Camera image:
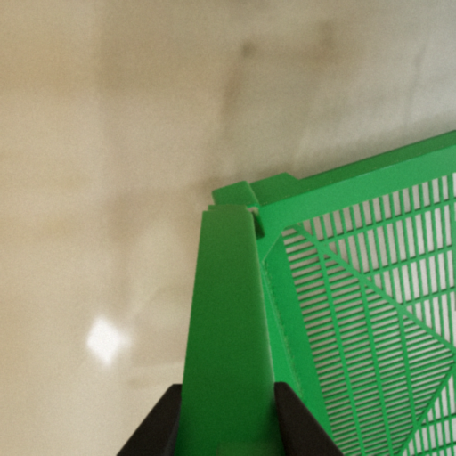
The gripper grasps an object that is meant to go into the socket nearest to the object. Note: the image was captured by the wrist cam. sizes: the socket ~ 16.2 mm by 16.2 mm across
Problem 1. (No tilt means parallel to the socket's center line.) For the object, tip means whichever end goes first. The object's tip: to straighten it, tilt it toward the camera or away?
Toward, by 8°.
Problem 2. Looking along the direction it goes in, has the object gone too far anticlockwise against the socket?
No
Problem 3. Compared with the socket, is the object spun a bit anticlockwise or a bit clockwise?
clockwise
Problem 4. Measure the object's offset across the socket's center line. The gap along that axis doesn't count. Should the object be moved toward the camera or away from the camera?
away from the camera
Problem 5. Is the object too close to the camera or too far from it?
Too close
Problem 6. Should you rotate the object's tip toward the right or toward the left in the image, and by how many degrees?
Toward the left, 7°
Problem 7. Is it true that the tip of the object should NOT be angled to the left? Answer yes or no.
no
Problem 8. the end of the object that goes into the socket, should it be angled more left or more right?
left
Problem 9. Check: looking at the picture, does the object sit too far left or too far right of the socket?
Too far left
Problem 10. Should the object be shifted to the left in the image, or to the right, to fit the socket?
It should be shifted to the right.
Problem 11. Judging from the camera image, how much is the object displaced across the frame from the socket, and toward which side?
5 mm toward the left
